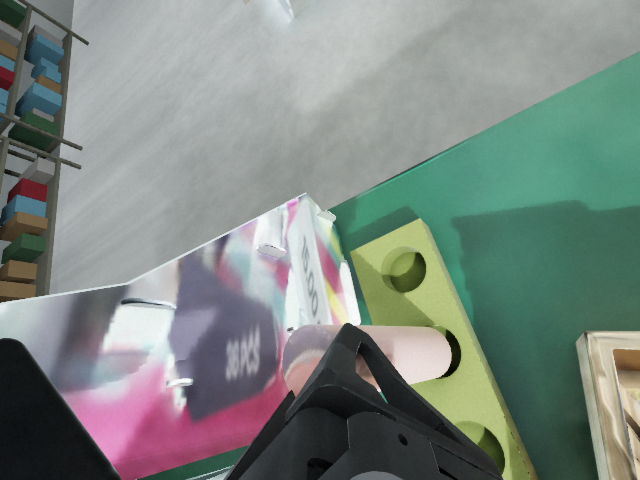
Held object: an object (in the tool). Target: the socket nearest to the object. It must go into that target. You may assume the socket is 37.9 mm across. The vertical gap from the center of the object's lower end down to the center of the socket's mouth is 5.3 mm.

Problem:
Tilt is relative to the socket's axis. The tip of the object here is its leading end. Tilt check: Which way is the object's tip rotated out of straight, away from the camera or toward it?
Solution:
The tip is rotated 9° toward the camera.
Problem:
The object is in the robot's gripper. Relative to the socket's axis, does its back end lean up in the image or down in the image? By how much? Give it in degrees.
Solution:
1 degree down
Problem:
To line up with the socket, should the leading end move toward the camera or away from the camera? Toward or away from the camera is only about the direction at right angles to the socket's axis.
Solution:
Toward
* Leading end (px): (427, 352)
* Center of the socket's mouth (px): (433, 351)
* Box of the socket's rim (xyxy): [408, 324, 461, 378]
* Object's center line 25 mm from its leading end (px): (411, 353)
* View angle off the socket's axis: 15 degrees
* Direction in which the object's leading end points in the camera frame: [0.65, 0.19, 0.74]
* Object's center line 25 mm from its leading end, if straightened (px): (416, 353)
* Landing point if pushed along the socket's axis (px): (429, 352)
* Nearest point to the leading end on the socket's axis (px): (431, 351)
